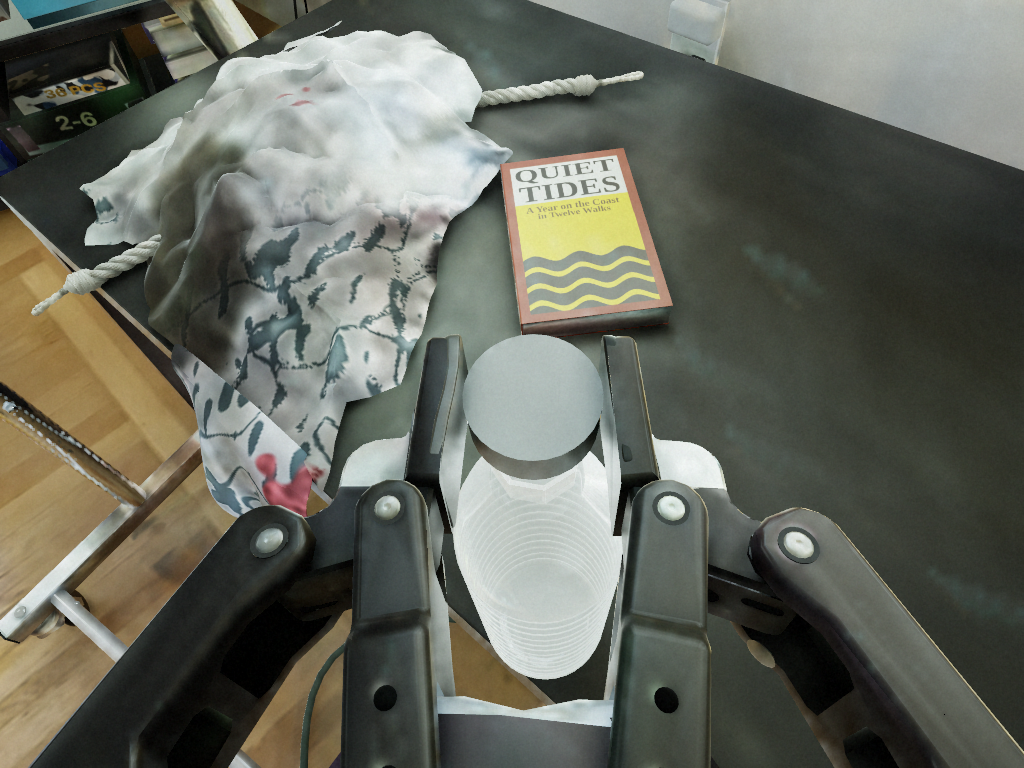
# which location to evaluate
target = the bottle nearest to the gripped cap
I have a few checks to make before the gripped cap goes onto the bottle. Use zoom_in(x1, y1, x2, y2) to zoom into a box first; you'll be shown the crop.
zoom_in(350, 360, 630, 640)
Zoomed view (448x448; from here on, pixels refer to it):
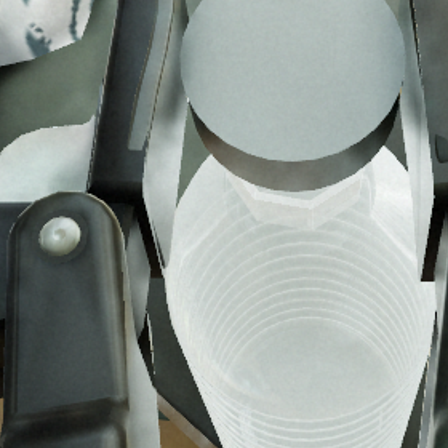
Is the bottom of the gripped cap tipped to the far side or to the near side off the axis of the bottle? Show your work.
Bottom at (293, 92)
10 mm back along its center line: (292, 61)
If it were straight, that would be at (291, 53)
The difference has a component of 7.2 px to the near side
At about 6.31 px/mm, that's 7.2 / 6.31 = 1.1 mm
Its back end leans asin(1.1 / 10) = 6° that way, so its bottom points to the far side
Answer: Far side
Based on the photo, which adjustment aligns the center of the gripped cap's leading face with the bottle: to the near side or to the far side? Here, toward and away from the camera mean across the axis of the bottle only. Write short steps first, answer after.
Bottom at (293, 92), bottle at (296, 141)
Gap along the axis ≈ 25.7 mm
Pushed straight on, it lands at (298, 172)
Its miss has a component of 30.5 px to the near side
Scale that way ≈ 5.43 px/mm
Offset = 30.5 / 5.43 = 5.6 mm
Answer: Far side
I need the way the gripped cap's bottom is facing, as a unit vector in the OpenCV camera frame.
[0.05, 0.46, 0.89]
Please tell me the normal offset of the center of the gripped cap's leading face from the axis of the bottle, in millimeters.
5.6 mm
